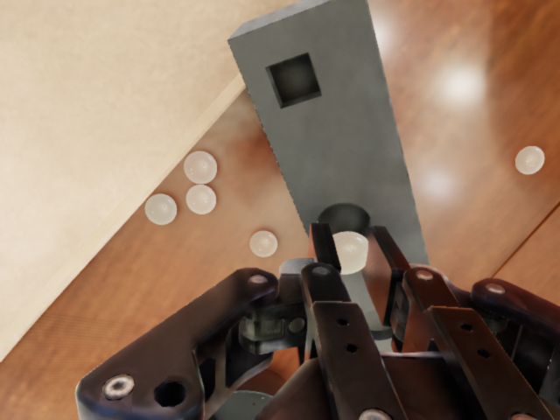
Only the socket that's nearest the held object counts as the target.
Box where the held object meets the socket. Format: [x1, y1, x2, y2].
[290, 200, 400, 310]
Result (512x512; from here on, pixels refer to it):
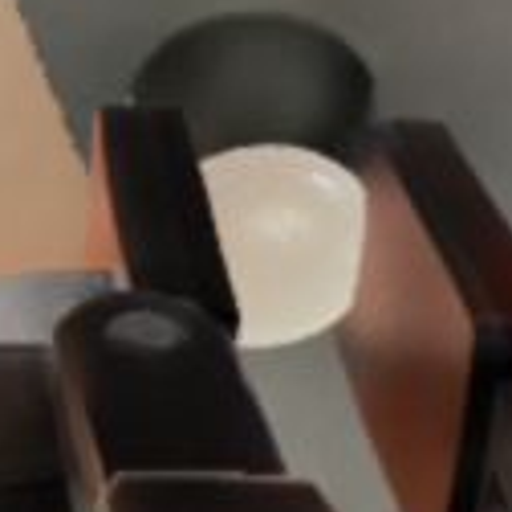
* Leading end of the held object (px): [254, 212]
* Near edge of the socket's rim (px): [248, 8]
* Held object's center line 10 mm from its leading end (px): [270, 297]
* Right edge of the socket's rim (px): [379, 111]
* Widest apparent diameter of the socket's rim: 252 px
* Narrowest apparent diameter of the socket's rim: 199 px
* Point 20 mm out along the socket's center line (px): [256, 258]
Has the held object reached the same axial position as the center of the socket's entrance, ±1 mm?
No
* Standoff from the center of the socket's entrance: 12.0 mm
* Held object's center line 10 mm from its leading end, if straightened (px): [257, 290]
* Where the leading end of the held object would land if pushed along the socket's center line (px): [252, 129]
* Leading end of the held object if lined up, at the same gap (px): [254, 197]
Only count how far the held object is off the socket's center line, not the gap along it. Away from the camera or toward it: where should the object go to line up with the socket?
Toward it
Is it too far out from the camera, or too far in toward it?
Too far out from the camera, 1.7 mm.
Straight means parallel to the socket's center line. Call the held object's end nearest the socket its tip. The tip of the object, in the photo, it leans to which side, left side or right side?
left
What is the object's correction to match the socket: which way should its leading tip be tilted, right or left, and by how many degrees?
Right, 6 degrees
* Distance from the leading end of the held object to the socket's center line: 1.7 mm
